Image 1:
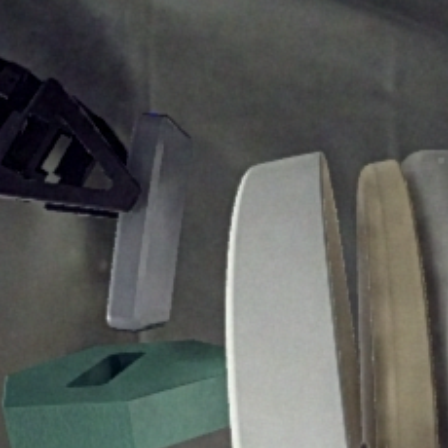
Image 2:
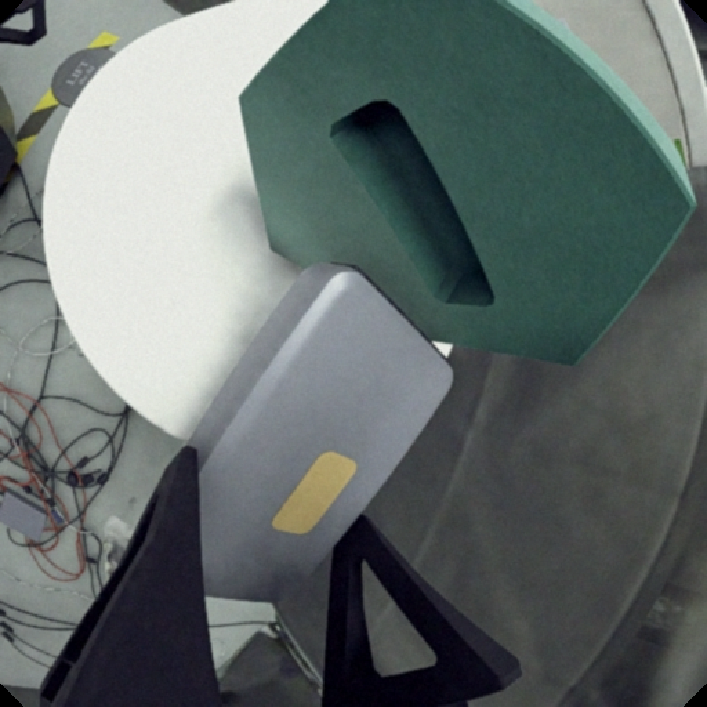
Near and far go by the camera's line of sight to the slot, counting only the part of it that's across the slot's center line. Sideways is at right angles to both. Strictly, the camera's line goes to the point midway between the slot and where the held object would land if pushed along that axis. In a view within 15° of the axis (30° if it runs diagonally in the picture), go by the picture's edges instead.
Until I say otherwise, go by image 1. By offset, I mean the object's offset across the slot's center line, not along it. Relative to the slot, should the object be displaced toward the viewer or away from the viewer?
Toward the viewer
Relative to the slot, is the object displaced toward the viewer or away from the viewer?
Away from the viewer
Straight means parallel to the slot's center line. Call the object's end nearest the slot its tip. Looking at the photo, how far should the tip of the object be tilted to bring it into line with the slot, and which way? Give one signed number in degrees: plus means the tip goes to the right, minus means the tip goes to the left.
13°
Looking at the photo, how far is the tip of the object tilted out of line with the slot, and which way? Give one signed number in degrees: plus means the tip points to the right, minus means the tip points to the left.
-13°
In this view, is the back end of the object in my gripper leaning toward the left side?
No
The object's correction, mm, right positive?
-20.6 mm
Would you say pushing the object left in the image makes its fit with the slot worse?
No
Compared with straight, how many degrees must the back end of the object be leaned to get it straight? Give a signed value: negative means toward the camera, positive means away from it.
-4°
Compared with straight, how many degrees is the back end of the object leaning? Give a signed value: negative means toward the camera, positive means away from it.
+4°
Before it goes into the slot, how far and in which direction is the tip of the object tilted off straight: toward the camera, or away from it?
4° toward the camera
